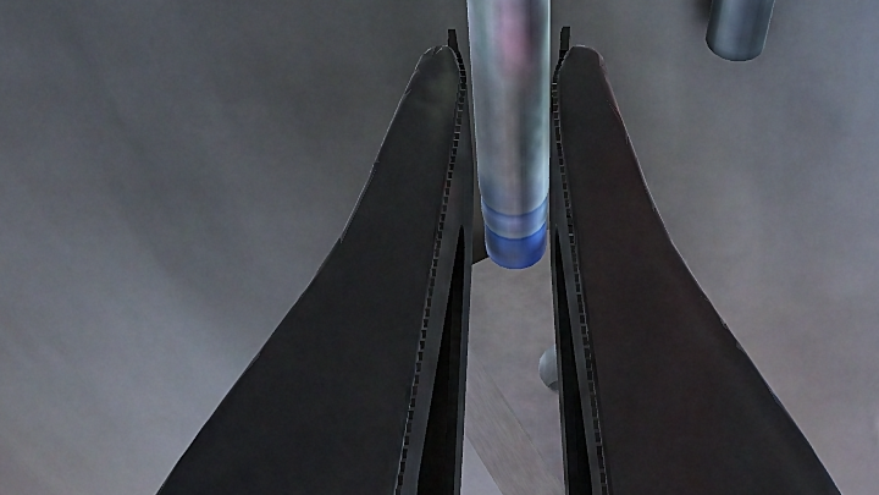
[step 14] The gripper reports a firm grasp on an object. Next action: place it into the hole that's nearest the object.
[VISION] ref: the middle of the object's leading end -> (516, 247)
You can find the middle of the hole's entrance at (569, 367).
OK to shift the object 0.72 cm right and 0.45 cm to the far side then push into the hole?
Yes. It's already straight, so go ahead.
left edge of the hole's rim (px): (538, 367)
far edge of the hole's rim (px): (569, 340)
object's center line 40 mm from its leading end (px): (508, 12)
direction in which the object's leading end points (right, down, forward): [-0.03, 0.64, 0.77]
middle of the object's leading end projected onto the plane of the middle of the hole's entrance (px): (520, 394)
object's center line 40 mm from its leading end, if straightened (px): (509, 10)
